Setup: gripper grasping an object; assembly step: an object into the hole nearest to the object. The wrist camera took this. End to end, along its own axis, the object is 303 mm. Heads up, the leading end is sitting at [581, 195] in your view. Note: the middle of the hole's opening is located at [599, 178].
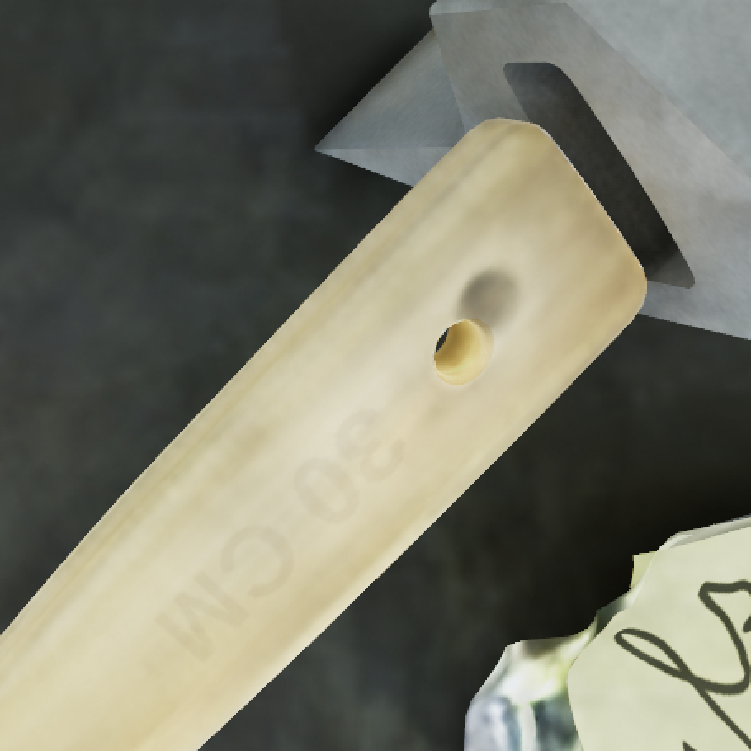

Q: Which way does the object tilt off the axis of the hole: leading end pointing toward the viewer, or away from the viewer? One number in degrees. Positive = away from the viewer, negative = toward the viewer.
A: -4
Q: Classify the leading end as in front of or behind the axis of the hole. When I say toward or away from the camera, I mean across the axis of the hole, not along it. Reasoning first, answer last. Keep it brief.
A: Leading end at [581, 195], hole at [599, 178]
Gap along the axis ≈ 3.1 mm
Pushed straight in, it lands at [604, 173]
Its miss has a component of 6.7 px toward the viewer
Scale that way ≈ 4.34 px/mm
Offset = 6.7 / 4.34 = 1.5 mm
Final answer: In front
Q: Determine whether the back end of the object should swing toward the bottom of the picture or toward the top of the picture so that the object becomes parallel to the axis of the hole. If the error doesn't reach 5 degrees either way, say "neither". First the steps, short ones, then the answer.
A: Leading end at [581, 195]
50 mm back along its center line: [225, 557]
If it were straight, that would be at [222, 552]
The difference has a component of 5.5 px toward the bottom of the picture
At about 9.84 px/mm, that's 5.5 / 9.84 = 0.6 mm
Its back end leans asin(0.6 / 50) = 1° that way, so its leading end points toward the top of the picture
Final answer: neither
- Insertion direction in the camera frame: [0.71, -0.70, -0.04]
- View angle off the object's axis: 72 degrees
